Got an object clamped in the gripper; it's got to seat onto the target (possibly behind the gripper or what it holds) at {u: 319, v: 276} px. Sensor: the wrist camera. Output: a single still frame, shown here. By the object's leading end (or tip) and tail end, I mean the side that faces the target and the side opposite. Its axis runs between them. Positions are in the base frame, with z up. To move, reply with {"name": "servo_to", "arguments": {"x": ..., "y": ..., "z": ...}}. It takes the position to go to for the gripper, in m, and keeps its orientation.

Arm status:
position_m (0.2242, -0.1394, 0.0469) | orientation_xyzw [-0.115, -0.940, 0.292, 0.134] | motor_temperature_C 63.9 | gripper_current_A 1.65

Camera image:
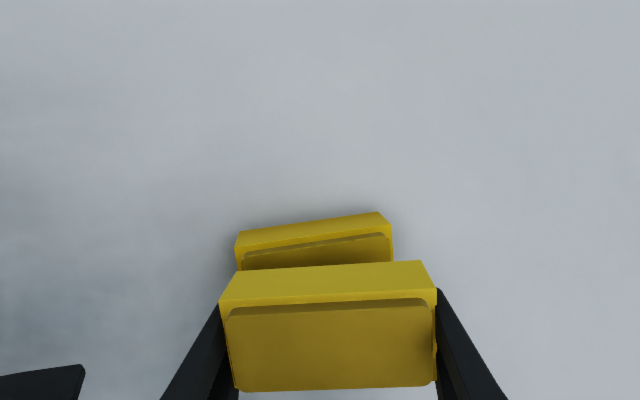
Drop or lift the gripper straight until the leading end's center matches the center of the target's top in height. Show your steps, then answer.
Now at (0.2242, -0.1394, 0.0469)
Move by (0.0000, 0.0000, -0.0163)
x: 0.2242 + 0.0000 = 0.2242
y: -0.1394 + 0.0000 = -0.1394
z: 0.0469 - 0.0163 = 0.0306
=> {"name": "servo_to", "arguments": {"x": 0.2242, "y": -0.1394, "z": 0.0306}}
